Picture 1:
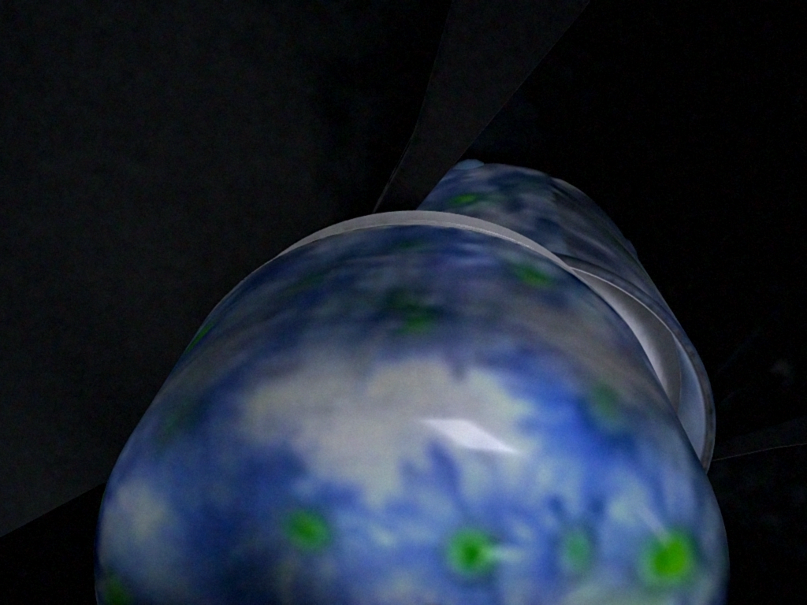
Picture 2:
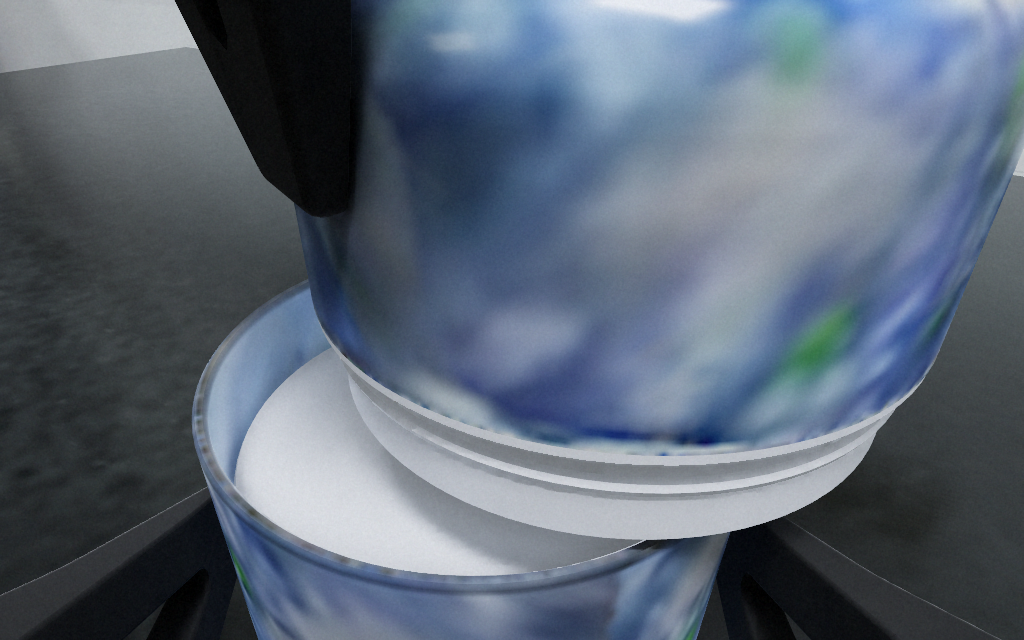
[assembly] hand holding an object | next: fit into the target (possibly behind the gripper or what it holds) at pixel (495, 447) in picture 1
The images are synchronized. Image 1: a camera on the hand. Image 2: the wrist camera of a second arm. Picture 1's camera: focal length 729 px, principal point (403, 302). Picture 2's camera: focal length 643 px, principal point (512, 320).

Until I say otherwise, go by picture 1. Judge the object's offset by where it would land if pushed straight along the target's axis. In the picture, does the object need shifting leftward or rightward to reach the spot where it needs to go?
It needs shifting rightward.
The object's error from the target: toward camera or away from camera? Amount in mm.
Toward camera, 11.6 mm.
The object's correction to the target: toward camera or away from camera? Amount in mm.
Away from camera, 11.6 mm.
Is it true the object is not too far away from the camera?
Yes
